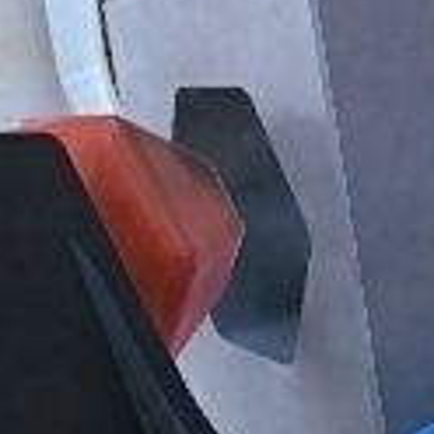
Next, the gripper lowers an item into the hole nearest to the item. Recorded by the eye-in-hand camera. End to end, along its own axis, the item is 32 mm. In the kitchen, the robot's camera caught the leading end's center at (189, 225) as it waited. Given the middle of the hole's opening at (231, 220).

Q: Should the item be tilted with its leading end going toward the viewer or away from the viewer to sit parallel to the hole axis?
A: Toward

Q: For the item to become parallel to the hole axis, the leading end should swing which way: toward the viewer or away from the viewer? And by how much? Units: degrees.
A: Toward, 21°

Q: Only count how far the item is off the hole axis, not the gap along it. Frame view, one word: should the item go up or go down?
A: down

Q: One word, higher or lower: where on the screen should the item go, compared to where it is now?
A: lower

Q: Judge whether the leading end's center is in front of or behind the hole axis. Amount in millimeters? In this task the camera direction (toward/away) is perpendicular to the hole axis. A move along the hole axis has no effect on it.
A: Behind, 0.2 mm

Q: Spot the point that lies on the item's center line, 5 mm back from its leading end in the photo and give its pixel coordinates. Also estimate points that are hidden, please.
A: (154, 234)

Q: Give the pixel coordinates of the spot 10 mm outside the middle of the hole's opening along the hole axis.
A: (143, 243)

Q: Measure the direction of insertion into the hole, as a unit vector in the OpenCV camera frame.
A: [0.90, -0.19, 0.38]

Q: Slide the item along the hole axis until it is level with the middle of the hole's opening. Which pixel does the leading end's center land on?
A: (228, 214)

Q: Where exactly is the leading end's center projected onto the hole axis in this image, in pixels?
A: (192, 231)

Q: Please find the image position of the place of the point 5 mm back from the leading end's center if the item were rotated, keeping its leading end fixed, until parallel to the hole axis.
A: (145, 236)

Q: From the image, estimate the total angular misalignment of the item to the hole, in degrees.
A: 21°
